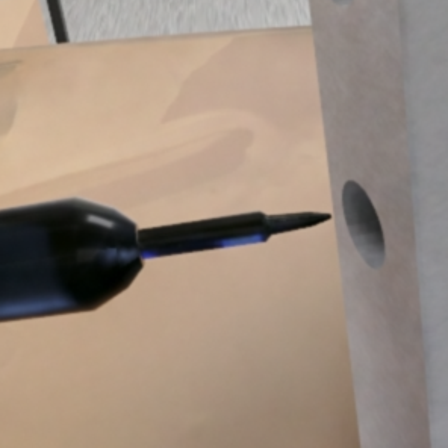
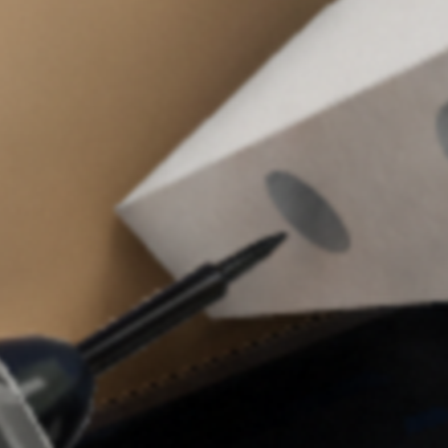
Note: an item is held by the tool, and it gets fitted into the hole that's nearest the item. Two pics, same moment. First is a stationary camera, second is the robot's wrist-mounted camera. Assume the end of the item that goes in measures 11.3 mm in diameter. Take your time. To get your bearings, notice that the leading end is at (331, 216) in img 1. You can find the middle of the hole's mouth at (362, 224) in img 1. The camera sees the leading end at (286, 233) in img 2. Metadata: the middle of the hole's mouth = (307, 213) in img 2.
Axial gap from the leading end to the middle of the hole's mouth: 4 mm
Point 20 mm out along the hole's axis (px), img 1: (232, 253)
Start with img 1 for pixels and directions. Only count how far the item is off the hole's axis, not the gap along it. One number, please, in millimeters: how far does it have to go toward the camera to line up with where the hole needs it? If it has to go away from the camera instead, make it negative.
-1 mm
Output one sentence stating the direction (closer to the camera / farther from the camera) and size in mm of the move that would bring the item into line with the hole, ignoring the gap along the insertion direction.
Move it 1 mm farther from the camera.
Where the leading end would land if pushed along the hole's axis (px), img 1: (359, 209)
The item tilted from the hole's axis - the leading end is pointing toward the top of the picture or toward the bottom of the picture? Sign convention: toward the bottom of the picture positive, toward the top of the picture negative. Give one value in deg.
5
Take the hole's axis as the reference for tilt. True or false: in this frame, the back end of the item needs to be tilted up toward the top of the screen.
False
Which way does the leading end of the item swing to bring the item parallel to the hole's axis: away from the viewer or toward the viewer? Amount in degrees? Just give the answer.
10° away
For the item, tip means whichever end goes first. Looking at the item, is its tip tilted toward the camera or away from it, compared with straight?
toward
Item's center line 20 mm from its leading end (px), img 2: (144, 323)
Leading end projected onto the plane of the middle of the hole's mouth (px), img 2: (313, 208)
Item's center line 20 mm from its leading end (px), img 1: (197, 236)
